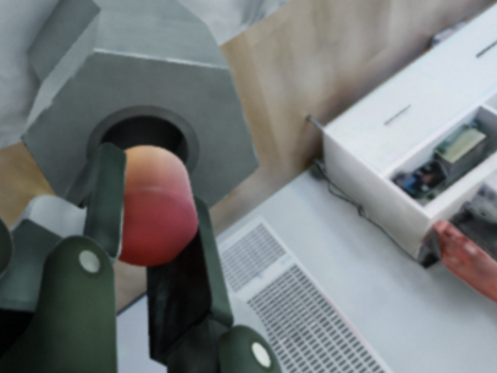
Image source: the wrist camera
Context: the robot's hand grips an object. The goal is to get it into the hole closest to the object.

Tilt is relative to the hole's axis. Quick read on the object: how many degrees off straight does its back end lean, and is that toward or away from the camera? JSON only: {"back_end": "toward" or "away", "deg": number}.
{"back_end": "toward", "deg": 5}

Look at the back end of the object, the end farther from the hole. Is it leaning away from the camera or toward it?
Toward it
